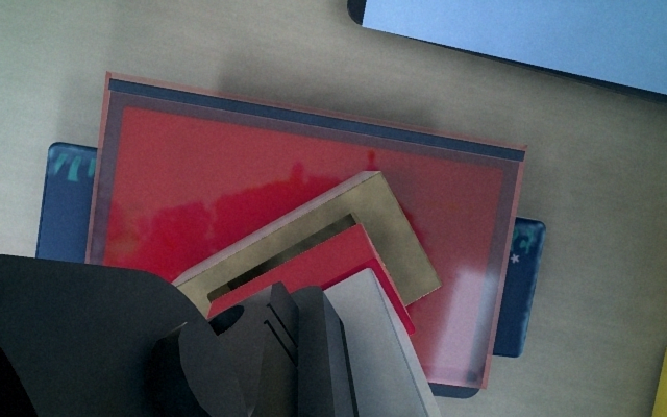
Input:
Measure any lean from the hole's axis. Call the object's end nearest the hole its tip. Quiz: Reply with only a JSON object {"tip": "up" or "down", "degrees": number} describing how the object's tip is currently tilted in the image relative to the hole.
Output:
{"tip": "up", "degrees": 12}
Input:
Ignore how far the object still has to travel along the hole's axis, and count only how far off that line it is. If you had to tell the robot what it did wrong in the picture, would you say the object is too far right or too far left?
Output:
I'd say it's too far right.
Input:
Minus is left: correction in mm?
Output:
-1 mm
